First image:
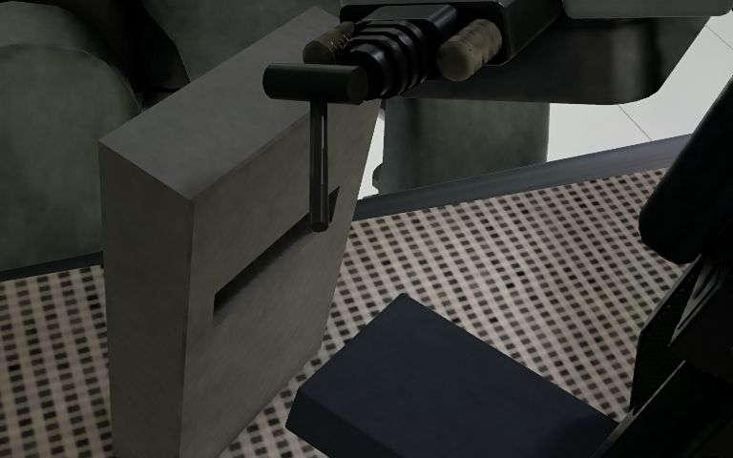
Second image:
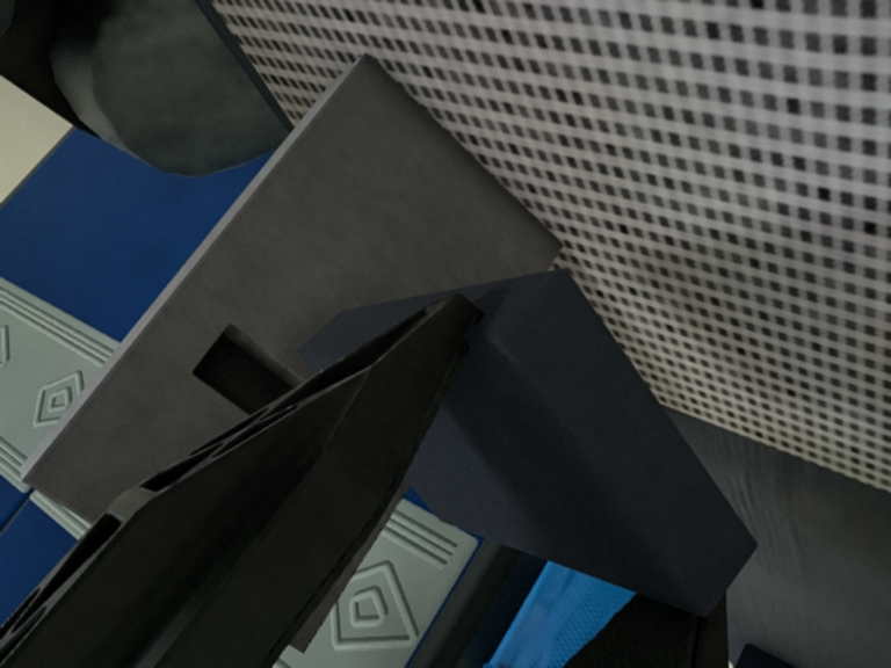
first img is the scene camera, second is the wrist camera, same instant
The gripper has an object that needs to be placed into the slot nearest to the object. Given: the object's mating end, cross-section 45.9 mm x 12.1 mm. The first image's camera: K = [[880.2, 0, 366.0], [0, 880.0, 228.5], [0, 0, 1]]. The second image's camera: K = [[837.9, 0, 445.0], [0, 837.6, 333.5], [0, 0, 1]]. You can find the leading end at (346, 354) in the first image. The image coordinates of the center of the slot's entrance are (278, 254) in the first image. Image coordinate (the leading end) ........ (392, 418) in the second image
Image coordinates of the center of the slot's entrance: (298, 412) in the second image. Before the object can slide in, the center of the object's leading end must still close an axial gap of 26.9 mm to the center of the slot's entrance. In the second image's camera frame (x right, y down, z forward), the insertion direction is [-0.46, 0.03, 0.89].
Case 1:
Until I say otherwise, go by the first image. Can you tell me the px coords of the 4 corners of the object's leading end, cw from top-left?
(296, 388), (402, 290), (387, 326), (282, 427)
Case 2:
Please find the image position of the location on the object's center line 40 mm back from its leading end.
(500, 455)
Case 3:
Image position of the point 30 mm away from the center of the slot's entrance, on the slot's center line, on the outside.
(383, 322)
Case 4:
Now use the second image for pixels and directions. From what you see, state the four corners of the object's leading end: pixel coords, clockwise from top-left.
(294, 351), (341, 309), (480, 479), (440, 522)
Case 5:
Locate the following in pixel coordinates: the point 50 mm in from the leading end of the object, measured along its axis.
(532, 442)
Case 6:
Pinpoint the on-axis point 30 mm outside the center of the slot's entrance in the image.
(347, 420)
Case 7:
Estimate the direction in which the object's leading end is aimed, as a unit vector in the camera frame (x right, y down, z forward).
[-0.45, 0.02, 0.89]
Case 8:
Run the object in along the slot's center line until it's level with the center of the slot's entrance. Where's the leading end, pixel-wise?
(343, 411)
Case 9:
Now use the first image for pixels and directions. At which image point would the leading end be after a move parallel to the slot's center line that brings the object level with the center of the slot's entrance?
(253, 291)
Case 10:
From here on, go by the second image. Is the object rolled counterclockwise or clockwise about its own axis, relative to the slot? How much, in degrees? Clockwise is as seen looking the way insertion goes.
clockwise, 12°
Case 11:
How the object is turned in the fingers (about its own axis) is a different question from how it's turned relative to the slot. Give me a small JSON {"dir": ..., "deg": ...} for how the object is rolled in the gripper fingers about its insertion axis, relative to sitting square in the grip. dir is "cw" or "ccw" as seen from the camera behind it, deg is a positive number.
{"dir": "cw", "deg": 6}
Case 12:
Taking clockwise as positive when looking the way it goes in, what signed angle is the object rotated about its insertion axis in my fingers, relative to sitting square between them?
6°
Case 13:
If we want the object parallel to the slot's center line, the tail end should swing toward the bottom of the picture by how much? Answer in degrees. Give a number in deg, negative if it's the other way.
0
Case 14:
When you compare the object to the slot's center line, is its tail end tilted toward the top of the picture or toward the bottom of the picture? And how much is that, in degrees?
0°
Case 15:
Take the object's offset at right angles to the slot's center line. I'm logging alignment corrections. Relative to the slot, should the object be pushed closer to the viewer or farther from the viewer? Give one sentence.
It should be pushed closer to the viewer.
